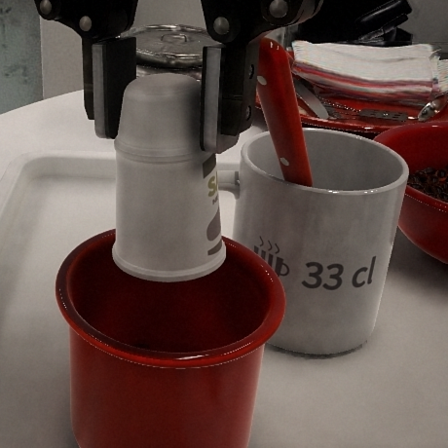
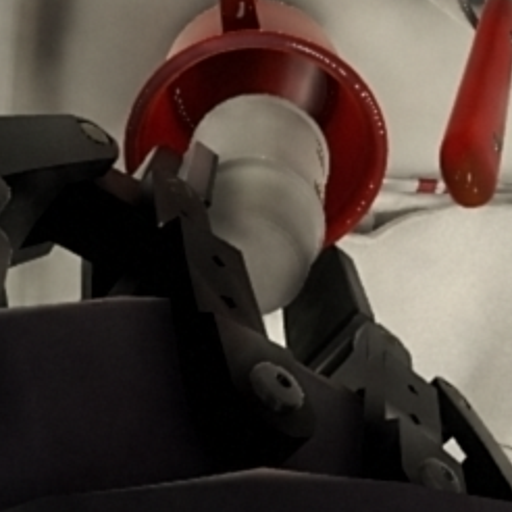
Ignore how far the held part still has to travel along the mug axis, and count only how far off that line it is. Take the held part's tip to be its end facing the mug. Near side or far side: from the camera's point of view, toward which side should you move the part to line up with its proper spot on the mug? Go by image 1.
Near side

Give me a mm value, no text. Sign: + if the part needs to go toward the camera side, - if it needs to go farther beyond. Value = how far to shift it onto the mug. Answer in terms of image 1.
5

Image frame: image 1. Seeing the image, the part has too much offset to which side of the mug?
The left

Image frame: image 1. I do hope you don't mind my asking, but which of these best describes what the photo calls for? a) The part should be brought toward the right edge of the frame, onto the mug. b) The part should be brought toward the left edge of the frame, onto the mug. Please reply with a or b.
a

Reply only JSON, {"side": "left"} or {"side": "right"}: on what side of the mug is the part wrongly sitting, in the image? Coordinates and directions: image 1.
{"side": "left"}

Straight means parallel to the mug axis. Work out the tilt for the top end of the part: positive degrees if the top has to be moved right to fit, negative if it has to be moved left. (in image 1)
+4°

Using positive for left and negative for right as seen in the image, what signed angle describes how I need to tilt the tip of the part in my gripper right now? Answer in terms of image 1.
4°

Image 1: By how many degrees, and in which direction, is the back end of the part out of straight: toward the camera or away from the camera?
4°, away from the camera

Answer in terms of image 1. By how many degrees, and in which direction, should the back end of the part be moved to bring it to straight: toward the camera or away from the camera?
4°, toward the camera

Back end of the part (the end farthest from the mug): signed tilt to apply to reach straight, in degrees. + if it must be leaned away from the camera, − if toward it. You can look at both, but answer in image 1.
-4°
